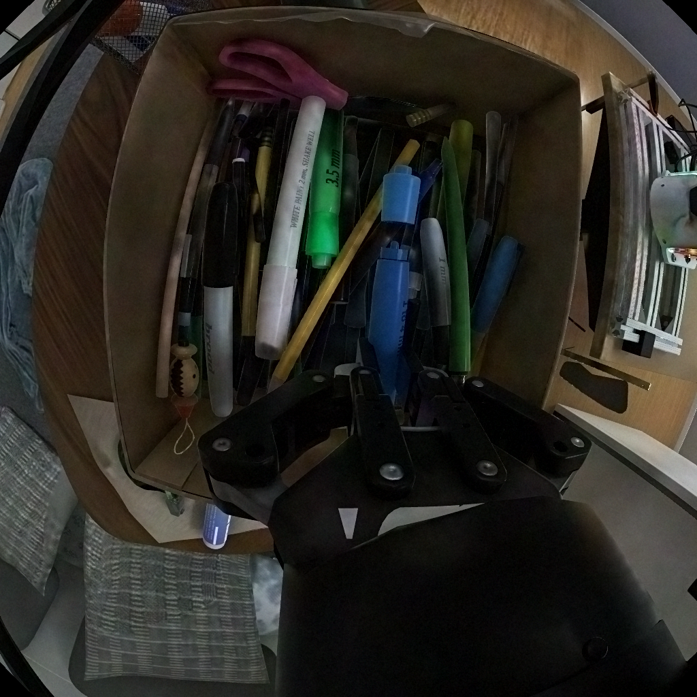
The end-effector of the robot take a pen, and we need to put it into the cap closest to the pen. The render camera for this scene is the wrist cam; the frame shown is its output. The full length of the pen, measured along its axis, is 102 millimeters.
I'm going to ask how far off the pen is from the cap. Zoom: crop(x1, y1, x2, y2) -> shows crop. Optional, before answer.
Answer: crop(300, 200, 460, 360)
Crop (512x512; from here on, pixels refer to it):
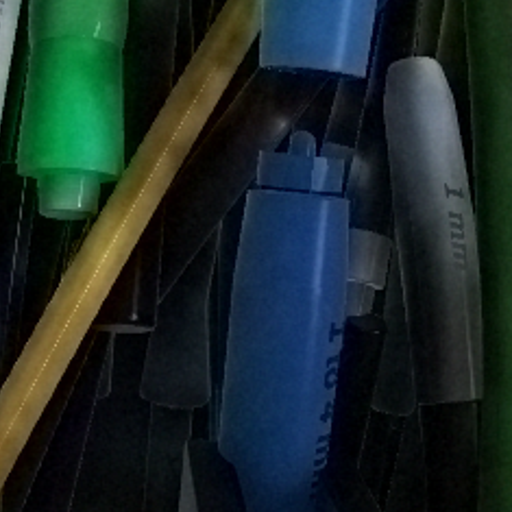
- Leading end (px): [304, 130]
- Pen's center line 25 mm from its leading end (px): [289, 292]
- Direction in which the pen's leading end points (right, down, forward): [0.07, -0.95, -0.32]
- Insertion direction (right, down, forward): [0.09, -0.94, -0.33]
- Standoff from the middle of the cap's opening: 9.0 mm
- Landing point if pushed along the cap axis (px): [310, 72]
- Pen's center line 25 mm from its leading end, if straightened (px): [286, 292]
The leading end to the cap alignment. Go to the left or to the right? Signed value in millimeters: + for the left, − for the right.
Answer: -0.2
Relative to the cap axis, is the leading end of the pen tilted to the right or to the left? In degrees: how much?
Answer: 1.2° left
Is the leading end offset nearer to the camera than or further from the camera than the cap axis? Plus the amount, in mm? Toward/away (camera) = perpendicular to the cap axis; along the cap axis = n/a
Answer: Unclear from this view: probably between 9.0 mm nearer and 11.0 mm further. I'd look again from closer, or from another side.
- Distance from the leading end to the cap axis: 1.6 mm
